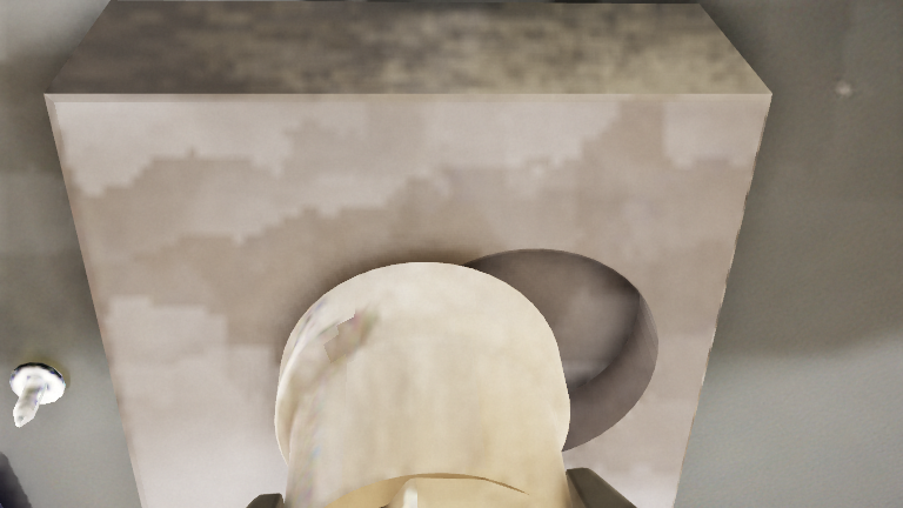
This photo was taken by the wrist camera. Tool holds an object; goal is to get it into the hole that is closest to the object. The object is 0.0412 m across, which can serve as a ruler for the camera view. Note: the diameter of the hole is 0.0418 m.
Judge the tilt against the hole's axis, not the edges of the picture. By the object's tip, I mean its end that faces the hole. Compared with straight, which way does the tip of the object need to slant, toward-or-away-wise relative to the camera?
Toward the camera
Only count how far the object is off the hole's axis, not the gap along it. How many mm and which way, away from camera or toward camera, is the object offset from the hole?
3.5 mm toward the camera.
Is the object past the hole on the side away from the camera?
No
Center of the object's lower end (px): (421, 378)
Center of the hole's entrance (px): (523, 363)
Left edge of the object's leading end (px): (280, 395)
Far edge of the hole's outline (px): (530, 458)
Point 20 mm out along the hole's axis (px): (541, 461)
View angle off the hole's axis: 41.8°
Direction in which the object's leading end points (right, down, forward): [-0.06, -0.53, 0.85]
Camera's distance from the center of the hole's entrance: 14.2 cm
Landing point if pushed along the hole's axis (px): (420, 357)
